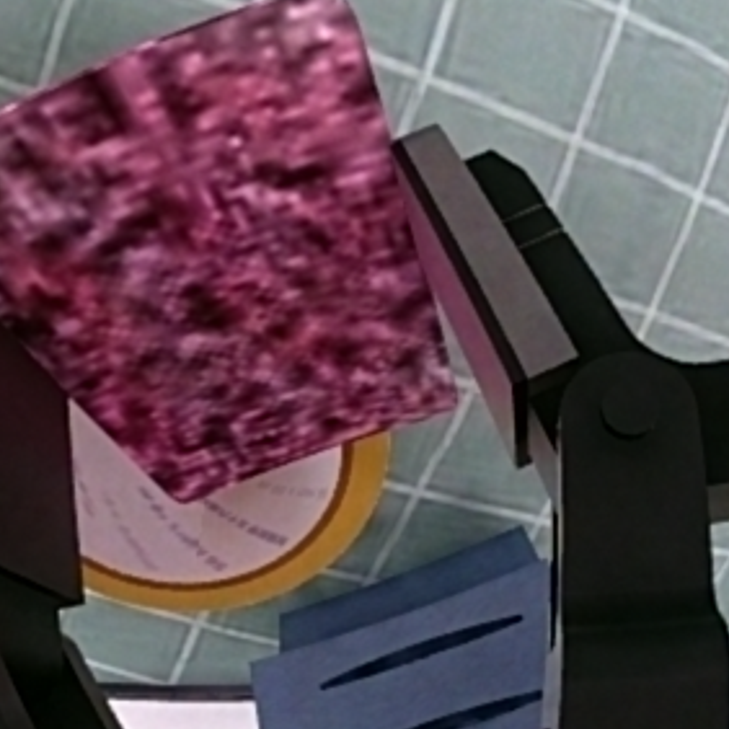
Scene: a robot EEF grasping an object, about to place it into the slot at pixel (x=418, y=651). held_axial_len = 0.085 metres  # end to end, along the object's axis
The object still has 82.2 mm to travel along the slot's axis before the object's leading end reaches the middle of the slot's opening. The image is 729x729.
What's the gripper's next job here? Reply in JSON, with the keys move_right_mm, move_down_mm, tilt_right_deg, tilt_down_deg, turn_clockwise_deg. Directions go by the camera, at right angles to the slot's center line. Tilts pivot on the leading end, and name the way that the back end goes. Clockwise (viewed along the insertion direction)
{"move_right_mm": -2.0, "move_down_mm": 10.8, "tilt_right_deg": -4, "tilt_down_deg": -9, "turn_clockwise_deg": 0}
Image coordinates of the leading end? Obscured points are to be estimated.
(316, 456)
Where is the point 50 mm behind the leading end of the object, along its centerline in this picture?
(214, 291)
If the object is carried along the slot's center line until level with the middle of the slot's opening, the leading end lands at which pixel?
(421, 614)
